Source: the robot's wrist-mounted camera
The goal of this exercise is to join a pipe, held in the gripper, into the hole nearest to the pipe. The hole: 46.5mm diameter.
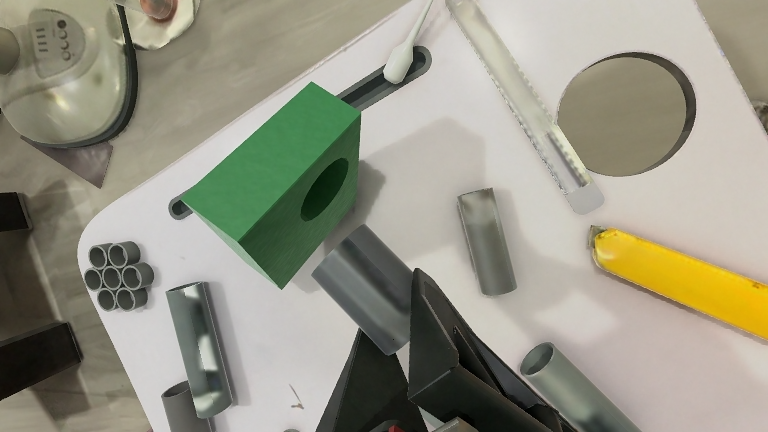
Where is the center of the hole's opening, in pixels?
(325, 190)
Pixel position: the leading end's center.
(338, 249)
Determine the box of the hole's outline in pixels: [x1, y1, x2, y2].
[300, 157, 348, 221]
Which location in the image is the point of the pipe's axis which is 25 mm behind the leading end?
(370, 282)
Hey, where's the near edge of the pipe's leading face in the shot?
(332, 249)
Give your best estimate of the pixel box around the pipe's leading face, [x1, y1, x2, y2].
[310, 223, 365, 276]
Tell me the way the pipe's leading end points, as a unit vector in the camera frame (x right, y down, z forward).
[-0.71, -0.70, 0.08]
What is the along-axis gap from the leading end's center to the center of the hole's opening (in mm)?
32.0 mm
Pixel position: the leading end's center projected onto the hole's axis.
(367, 219)
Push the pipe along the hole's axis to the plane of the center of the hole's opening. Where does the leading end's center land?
(293, 217)
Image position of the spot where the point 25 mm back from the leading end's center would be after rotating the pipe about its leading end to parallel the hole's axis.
(376, 276)
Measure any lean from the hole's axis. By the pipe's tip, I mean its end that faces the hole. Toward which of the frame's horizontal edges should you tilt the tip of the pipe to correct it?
Toward the bottom edge
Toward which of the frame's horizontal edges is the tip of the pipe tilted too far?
Toward the top edge
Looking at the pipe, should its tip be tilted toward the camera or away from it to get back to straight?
away
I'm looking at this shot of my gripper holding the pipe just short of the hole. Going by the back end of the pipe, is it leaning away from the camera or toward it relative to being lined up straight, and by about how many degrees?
Away from the camera, 5°
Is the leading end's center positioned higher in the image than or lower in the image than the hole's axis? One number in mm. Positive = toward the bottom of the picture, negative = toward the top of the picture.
23.9
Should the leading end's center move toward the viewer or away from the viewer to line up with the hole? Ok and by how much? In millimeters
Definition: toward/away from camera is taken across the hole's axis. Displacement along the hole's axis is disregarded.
away, 17.1 mm
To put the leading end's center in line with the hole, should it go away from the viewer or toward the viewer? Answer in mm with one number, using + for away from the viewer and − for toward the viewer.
17.1
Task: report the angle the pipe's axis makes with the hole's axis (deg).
11°
